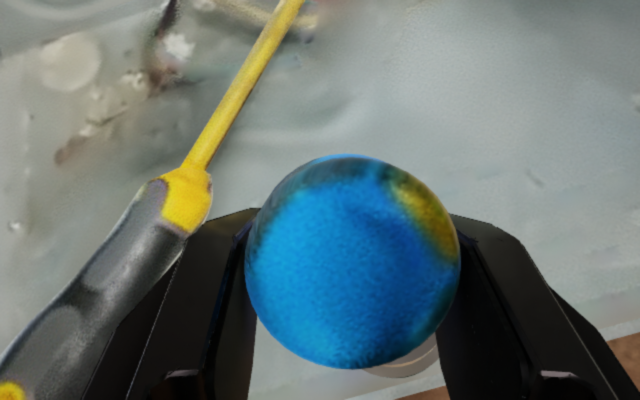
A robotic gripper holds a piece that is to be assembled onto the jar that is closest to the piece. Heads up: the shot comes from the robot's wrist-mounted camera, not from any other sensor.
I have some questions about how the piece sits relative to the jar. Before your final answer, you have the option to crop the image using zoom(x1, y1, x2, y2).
zoom(160, 50, 510, 400)
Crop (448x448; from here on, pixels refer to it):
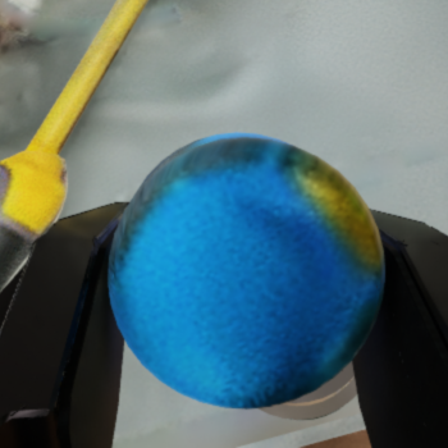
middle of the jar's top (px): [291, 319]
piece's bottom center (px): [237, 246]
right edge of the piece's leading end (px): [351, 237]
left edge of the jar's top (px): [211, 321]
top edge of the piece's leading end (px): [239, 132]
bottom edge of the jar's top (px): [295, 404]
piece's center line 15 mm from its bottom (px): [245, 274]
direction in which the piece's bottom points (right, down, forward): [-0.02, -0.13, 0.99]
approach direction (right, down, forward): [0.16, 0.34, 0.93]
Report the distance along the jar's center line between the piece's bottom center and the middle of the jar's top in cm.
Hard to tell from nearly end-on: about 1.40 to 2.60 cm. A look from the side would help.
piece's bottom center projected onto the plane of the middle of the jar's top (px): [250, 276]
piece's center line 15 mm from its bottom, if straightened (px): [223, 215]
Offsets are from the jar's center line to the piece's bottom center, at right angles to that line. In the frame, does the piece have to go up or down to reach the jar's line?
It has to go down in the frame.
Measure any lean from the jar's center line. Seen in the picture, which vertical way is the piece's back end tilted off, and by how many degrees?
Down, 28°
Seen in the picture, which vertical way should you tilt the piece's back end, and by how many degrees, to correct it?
Up, 28°
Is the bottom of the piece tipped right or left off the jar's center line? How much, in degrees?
left, 9 deg
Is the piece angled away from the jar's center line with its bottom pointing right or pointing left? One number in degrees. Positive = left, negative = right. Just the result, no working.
9
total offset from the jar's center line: 1.01 cm
